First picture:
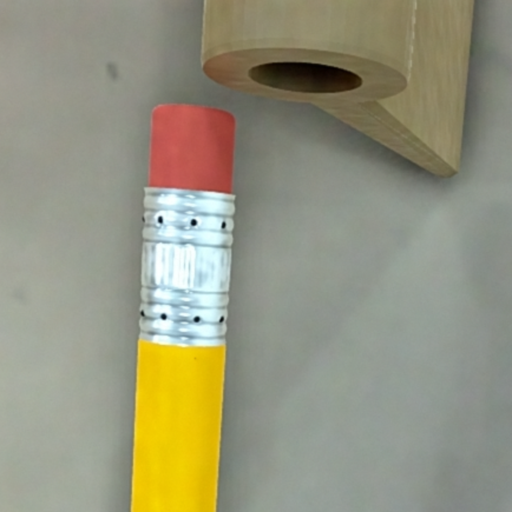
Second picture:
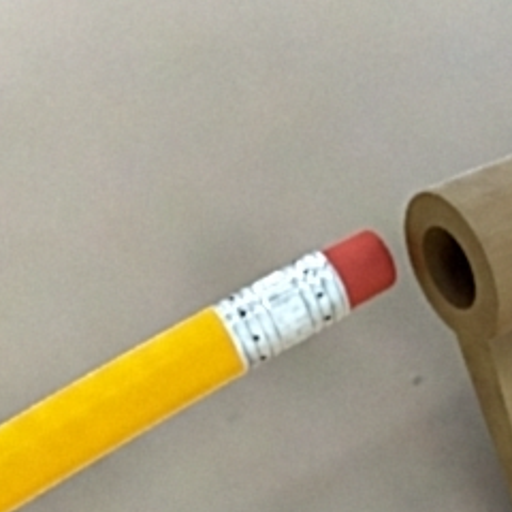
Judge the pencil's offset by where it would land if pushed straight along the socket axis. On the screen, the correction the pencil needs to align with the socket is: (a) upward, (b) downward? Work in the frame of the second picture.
(b) downward
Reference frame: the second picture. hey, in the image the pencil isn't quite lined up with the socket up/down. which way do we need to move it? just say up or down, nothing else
down
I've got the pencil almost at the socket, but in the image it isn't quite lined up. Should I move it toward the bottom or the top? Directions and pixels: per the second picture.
bottom
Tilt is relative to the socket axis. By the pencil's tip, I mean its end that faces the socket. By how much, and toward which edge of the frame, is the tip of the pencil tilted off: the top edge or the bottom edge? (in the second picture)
3.7° toward the top edge
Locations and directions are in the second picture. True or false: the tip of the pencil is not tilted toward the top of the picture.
False
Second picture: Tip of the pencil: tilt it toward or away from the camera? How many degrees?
Away, 3.7°
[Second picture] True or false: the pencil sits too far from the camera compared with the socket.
True
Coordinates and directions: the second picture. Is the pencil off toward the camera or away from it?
away
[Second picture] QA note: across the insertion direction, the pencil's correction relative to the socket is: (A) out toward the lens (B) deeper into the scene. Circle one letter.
A
